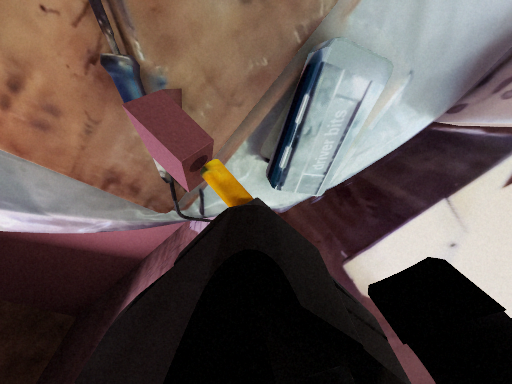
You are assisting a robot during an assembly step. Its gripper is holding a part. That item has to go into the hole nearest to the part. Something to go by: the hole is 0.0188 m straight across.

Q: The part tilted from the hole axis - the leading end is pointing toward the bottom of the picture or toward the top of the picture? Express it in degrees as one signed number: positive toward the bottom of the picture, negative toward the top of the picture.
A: -4

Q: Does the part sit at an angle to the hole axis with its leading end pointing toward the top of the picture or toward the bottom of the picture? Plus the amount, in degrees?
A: 4° up

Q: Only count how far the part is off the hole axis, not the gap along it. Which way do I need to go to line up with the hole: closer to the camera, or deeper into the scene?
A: Deeper into the scene.

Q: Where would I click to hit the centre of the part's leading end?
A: [205, 162]

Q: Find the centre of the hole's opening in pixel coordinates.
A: [198, 163]

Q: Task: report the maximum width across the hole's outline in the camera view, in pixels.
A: 23

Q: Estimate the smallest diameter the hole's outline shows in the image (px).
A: 9

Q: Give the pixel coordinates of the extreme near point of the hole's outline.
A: [195, 160]

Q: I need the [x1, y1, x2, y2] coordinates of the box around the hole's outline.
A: [189, 155, 207, 172]

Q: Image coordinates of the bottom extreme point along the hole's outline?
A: [190, 172]

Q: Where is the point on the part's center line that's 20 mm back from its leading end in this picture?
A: [222, 181]

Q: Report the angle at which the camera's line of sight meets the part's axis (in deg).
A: 65

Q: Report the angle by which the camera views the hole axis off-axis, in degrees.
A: 69

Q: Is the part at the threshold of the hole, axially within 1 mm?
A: no

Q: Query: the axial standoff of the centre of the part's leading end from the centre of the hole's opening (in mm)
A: 5.9
